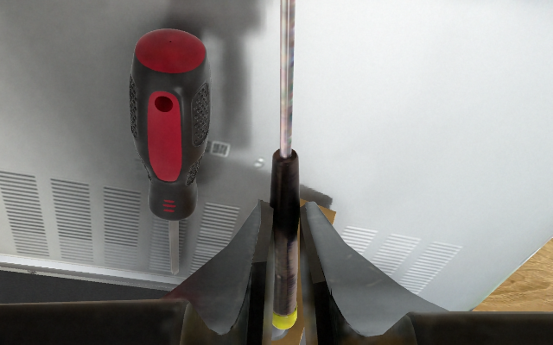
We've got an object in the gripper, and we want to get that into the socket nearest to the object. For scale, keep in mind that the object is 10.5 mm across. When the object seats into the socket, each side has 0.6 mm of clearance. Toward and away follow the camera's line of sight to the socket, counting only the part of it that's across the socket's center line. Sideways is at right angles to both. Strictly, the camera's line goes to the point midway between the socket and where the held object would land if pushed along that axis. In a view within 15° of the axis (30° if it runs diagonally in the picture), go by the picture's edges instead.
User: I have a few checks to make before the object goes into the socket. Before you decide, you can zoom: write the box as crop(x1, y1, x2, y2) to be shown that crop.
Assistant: crop(230, 235, 340, 345)
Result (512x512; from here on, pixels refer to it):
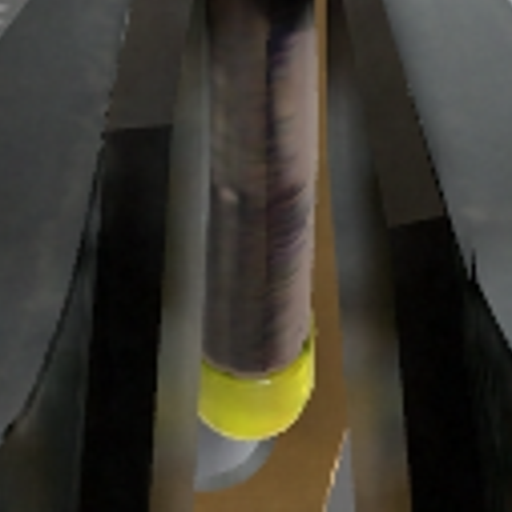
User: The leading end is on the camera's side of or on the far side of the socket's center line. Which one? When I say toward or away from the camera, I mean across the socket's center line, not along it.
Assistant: Camera's side
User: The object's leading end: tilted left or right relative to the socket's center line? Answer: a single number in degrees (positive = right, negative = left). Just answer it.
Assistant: 12
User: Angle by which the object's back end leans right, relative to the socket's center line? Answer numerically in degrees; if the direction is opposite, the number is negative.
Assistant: -12
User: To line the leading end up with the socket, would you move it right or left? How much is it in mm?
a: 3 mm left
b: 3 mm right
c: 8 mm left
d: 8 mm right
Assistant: a
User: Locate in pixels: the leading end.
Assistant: [248, 391]
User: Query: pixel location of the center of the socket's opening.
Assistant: [197, 410]
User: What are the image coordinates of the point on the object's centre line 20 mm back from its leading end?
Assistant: [250, 262]
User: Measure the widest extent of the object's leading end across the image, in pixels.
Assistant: 121
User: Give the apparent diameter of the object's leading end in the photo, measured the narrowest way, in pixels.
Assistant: 110
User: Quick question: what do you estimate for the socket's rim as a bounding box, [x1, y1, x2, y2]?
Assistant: [130, 347, 263, 475]
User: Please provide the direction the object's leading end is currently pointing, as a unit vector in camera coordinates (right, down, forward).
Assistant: [0.00, 0.70, 0.71]
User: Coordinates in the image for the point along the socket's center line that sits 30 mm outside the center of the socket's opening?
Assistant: [274, 236]
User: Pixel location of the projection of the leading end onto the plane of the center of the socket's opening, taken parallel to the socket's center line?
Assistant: [225, 439]
